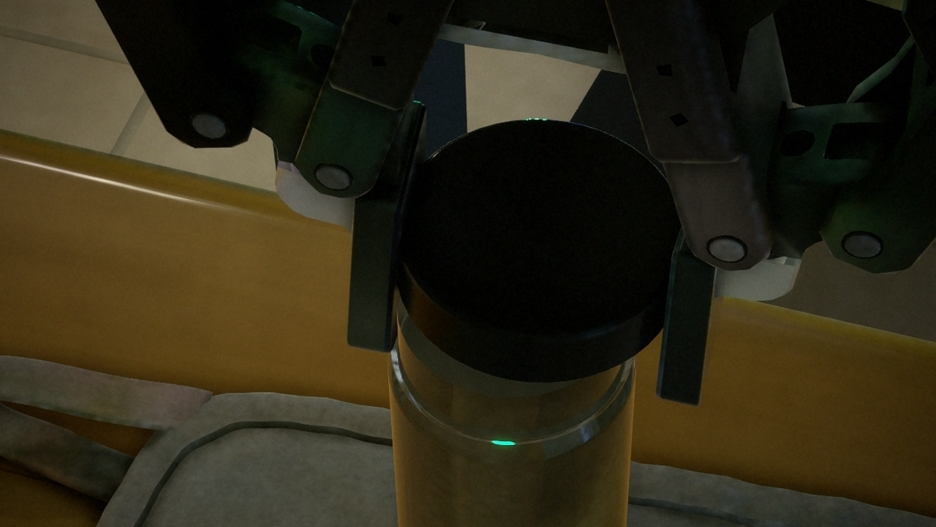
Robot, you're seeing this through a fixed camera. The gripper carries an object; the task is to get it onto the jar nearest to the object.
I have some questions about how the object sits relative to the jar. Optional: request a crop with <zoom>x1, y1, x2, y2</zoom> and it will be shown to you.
<zoom>240, 17, 750, 527</zoom>
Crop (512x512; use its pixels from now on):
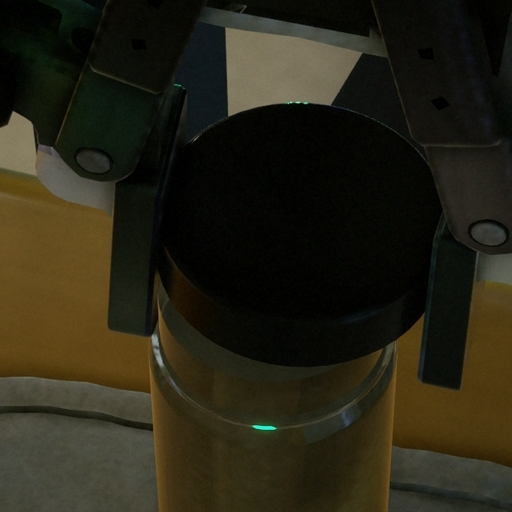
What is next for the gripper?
Shift the object 4.0 mm left. Then slide it straight on.
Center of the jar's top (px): (272, 288)
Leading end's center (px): (299, 253)
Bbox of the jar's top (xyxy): [158, 200, 387, 381]
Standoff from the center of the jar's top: 7.9 mm
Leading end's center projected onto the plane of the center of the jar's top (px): (298, 285)
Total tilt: 1.7 deg
